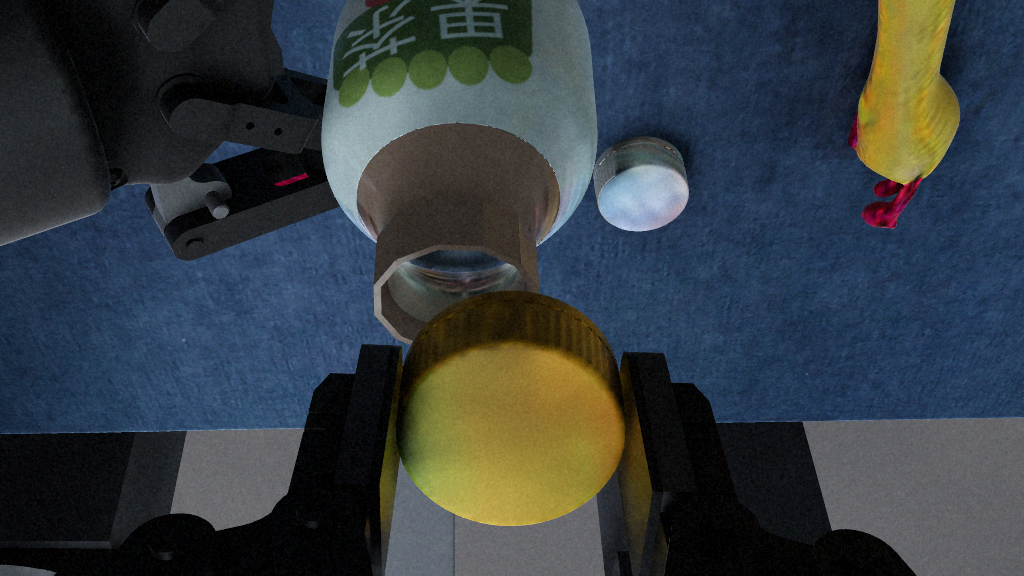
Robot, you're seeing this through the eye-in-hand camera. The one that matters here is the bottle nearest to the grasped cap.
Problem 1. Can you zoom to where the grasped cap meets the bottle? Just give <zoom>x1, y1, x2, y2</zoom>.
<zoom>230, 110, 690, 570</zoom>
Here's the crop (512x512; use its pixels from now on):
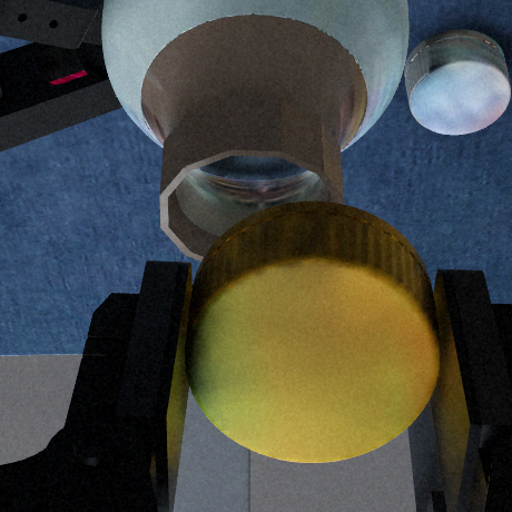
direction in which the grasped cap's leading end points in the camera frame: [-0.01, -0.47, 0.88]
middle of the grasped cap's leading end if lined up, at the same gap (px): (252, 328)
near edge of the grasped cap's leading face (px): (312, 199)
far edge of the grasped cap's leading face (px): (311, 401)
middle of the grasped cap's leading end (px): (312, 305)

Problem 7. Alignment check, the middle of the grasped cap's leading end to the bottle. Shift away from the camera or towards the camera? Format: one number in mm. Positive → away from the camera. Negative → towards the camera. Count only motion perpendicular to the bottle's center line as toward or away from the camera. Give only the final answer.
+6

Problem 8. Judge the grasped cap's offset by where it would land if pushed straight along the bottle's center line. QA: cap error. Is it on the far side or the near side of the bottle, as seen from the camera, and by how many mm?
Near side, 6 mm

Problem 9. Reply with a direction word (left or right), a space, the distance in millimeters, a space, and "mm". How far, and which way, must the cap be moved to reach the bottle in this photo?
left 10 mm
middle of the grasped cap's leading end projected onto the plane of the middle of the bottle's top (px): (306, 191)
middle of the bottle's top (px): (252, 214)

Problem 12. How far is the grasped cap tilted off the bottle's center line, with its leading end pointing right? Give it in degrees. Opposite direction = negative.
+2

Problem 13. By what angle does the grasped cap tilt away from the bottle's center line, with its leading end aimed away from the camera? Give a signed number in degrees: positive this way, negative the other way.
+20
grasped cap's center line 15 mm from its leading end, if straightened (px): (315, 383)
